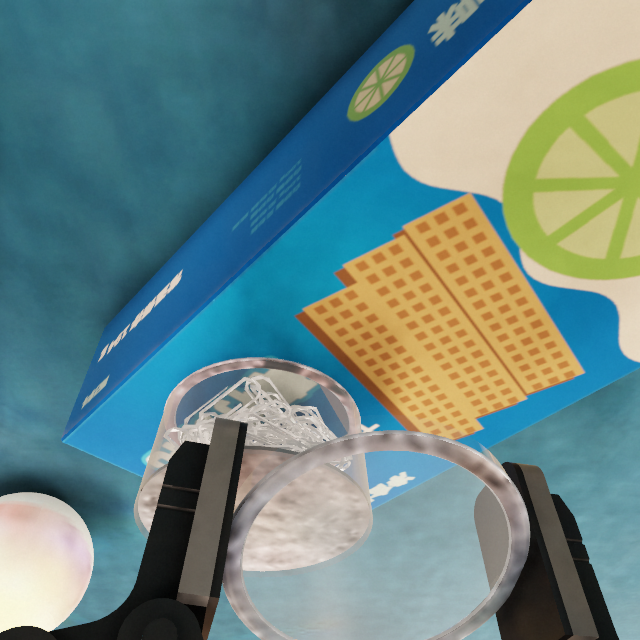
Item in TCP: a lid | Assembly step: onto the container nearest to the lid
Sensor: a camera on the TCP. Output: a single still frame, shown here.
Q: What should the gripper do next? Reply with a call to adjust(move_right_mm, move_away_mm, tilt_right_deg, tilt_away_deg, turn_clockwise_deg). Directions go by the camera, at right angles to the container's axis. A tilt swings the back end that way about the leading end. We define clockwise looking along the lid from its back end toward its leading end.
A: adjust(-26.4, 21.4, -4, 18, 0)
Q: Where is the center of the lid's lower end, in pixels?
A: (372, 540)
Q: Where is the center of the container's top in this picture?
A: (254, 518)
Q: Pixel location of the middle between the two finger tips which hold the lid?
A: (369, 470)
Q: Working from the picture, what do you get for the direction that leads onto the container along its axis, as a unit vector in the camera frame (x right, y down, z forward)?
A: [0.00, -0.67, 0.74]
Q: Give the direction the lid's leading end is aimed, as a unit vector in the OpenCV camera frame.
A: [-0.08, -0.41, 0.91]
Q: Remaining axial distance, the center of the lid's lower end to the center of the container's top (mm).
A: 16.8 mm
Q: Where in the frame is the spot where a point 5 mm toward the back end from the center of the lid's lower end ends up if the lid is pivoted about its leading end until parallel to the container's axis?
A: (374, 563)
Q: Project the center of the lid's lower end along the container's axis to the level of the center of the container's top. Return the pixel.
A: (367, 469)
